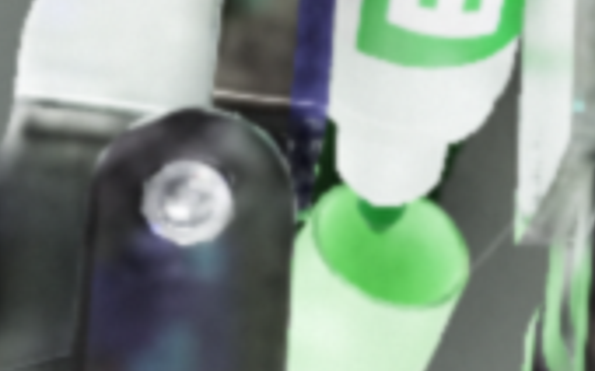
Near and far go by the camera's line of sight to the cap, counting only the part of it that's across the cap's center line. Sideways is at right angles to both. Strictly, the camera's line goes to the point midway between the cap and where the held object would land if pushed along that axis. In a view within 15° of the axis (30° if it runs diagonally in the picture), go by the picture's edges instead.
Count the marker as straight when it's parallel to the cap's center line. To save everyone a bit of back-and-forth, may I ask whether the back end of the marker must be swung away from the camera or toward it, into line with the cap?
Away
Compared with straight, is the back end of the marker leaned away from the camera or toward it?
Toward the camera
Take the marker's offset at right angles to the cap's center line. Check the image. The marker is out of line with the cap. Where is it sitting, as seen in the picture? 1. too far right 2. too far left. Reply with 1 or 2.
2
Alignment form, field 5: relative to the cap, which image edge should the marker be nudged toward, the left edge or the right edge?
Right edge
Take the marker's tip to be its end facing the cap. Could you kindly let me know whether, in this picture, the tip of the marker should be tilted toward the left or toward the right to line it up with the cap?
The tip should be tilted toward the left.
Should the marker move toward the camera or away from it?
away
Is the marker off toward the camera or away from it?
toward
